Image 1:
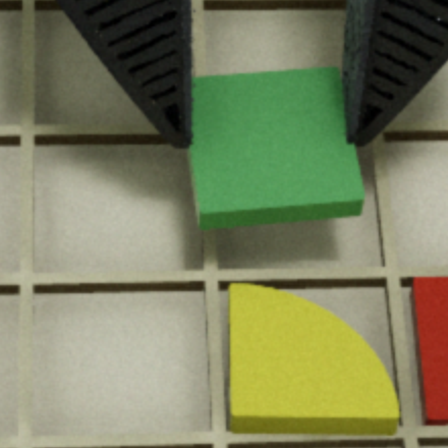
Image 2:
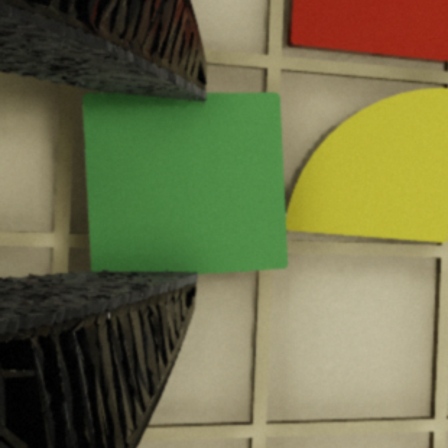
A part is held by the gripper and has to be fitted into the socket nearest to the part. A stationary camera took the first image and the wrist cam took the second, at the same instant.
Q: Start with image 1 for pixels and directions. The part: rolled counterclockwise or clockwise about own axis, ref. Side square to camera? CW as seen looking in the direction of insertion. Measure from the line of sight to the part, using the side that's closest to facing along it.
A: counterclockwise
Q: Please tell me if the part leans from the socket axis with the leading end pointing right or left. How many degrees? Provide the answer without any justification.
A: 0°
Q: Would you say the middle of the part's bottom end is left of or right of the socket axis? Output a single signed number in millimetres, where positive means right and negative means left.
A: -5.5
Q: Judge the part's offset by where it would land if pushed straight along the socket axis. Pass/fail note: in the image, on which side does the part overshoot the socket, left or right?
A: Left
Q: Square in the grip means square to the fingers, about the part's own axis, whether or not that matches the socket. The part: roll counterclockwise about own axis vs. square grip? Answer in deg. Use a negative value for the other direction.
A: 5
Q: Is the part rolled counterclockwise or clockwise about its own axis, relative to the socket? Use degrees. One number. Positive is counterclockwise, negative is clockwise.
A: 5
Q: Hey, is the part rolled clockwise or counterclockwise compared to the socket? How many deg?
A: counterclockwise, 5°
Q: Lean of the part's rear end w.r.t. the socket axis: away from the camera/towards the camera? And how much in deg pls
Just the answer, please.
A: towards, 1°
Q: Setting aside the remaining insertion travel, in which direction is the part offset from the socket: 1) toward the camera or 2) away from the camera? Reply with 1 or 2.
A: 1
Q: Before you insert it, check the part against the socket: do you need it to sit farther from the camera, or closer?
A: Farther
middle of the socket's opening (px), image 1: (296, 198)
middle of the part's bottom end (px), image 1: (269, 154)
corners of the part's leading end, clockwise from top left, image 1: (178, 95), (335, 83), (362, 215), (199, 230)
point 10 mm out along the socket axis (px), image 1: (301, 165)
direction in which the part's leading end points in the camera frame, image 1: [-0.08, 0.53, 0.84]
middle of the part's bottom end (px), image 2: (185, 184)
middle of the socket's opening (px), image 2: (171, 148)
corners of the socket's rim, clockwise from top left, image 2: (76, 50), (269, 67), (261, 240), (67, 234)
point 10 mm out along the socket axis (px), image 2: (176, 146)
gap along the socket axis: 14.9 mm
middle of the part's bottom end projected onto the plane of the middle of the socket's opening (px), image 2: (178, 184)
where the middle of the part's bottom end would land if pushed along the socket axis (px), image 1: (262, 205)
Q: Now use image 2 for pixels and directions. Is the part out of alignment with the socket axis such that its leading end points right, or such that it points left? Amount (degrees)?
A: left, 1°
